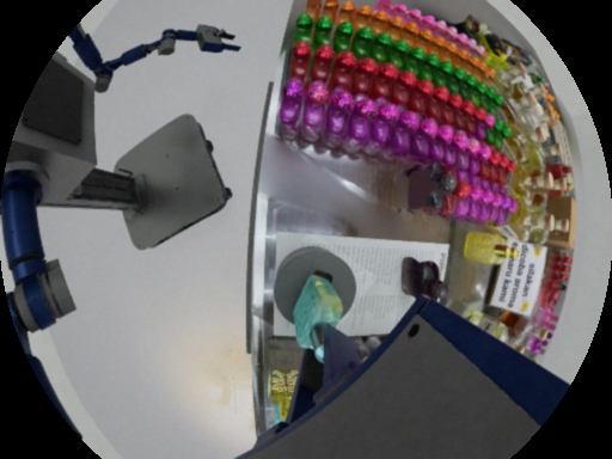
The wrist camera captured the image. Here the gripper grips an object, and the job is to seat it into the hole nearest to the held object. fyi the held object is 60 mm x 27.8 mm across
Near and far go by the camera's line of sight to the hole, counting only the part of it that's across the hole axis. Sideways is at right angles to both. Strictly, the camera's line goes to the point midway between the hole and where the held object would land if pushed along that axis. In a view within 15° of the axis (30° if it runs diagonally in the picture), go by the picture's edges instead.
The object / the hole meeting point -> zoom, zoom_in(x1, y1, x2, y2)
zoom_in(240, 250, 360, 370)
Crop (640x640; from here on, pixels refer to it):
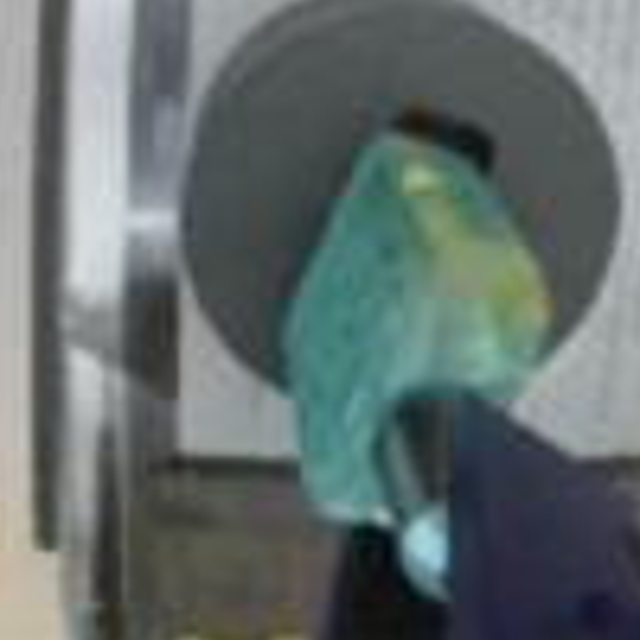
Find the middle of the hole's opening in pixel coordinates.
(406, 227)
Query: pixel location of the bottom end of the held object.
(378, 253)
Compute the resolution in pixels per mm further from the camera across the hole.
3.6
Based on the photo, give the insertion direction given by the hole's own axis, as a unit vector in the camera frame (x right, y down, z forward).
[-0.10, -0.04, 0.99]
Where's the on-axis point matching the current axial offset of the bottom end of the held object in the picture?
(420, 258)
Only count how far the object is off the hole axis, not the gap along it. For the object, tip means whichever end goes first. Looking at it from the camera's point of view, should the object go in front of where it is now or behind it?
behind
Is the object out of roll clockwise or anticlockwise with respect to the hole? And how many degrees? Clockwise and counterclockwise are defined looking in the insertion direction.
clockwise, 1°
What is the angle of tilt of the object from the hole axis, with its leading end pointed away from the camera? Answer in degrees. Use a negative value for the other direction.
-4
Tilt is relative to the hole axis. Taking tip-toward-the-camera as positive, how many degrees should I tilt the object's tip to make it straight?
-4 degrees
